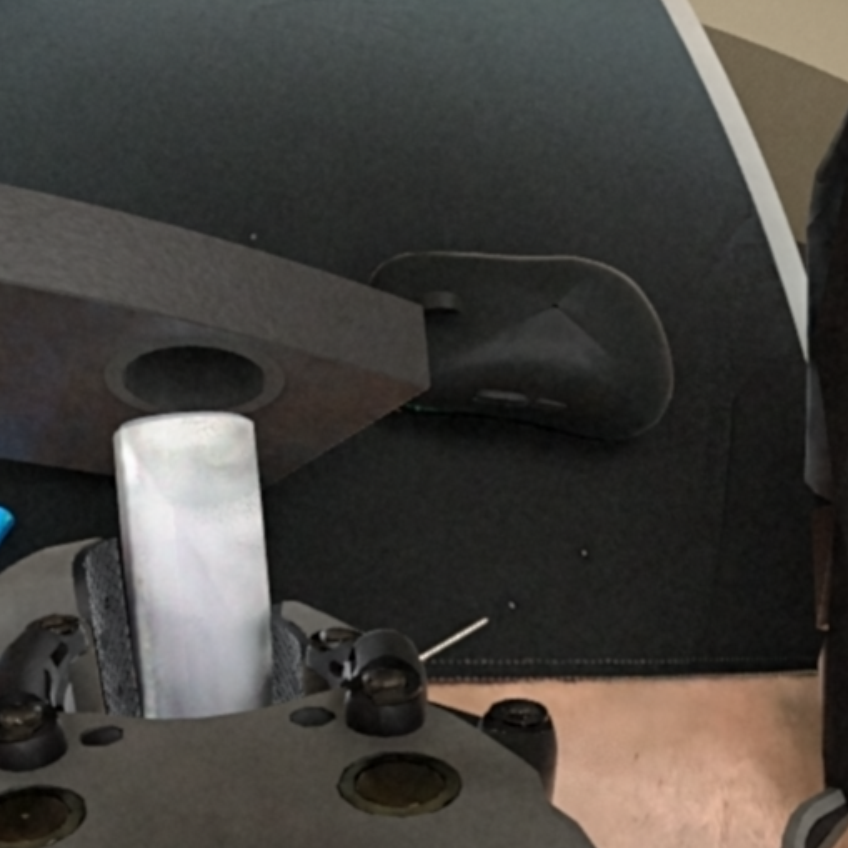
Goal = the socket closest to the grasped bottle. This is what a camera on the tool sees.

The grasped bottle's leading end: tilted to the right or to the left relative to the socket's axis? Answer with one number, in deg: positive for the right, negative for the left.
-7
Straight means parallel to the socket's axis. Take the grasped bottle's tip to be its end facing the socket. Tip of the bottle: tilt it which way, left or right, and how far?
7° to the right
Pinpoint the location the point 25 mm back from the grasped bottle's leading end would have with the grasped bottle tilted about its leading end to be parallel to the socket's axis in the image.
(177, 529)
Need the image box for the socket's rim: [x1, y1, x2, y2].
[121, 345, 266, 411]
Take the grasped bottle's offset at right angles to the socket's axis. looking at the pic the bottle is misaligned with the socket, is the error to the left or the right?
to the left
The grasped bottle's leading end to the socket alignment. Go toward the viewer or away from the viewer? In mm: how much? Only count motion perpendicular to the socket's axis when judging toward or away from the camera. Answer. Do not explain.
2 mm toward
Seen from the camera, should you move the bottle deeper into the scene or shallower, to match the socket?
Shallower
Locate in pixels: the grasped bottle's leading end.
(182, 420)
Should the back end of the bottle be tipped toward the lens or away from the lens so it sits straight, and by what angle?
Toward the lens, 14°
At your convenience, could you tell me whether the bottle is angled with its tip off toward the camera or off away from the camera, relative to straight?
Toward
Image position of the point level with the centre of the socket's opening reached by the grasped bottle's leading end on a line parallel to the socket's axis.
(183, 384)
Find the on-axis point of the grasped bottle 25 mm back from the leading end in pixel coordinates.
(191, 533)
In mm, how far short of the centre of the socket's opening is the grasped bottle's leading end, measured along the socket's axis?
9 mm
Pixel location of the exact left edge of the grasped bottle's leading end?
(117, 425)
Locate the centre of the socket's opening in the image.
(194, 381)
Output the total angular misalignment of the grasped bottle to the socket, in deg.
15
